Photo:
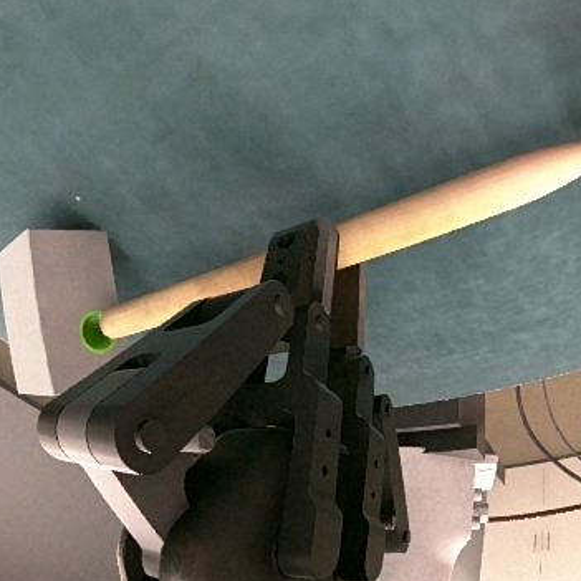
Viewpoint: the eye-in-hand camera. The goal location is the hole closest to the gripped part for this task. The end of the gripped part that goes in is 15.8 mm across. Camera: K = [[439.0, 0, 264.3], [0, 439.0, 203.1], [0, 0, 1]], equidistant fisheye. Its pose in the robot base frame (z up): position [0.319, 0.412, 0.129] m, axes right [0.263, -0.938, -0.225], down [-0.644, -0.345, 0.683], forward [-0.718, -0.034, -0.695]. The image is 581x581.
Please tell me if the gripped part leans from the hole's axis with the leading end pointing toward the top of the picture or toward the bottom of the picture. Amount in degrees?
down, 2°

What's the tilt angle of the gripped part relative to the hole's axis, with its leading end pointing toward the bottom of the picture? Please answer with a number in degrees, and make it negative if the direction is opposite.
2

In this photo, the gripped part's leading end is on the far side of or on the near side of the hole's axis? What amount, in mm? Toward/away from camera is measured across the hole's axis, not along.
far side, 5.6 mm

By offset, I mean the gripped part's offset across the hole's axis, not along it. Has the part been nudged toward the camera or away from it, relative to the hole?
Away from it

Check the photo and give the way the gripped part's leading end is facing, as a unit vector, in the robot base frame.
[-0.76, 0.64, 0.12]

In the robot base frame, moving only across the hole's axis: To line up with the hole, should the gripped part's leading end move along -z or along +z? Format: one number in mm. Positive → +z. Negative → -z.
5.6

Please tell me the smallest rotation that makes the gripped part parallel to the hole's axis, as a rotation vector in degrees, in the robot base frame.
[-4, -6, 5]

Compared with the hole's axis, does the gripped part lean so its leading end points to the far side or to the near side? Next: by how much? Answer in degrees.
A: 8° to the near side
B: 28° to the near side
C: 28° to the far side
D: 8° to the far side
A

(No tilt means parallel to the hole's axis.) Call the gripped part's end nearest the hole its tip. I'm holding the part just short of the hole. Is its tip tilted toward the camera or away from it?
Toward the camera.

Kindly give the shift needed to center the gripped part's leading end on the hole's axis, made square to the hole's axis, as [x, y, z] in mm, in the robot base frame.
[1.3, 1.9, 5.6]

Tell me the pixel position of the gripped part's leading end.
[108, 324]

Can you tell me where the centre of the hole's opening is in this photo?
[98, 331]

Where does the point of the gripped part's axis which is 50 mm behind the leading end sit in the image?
[177, 303]

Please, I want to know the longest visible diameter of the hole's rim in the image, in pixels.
37 px

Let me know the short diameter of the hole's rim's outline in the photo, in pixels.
31 px

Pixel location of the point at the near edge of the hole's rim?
[82, 335]

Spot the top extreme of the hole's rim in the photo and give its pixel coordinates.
[93, 314]

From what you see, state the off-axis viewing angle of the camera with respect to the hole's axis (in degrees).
29°

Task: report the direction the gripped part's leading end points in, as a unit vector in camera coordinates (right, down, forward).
[-0.83, 0.35, 0.44]

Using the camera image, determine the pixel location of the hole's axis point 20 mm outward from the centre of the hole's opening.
[118, 327]

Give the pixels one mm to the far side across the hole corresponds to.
1.7

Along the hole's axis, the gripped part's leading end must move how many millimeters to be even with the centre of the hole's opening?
2.5 mm

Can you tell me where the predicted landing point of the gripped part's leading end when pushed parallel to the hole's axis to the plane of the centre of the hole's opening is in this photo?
[106, 325]
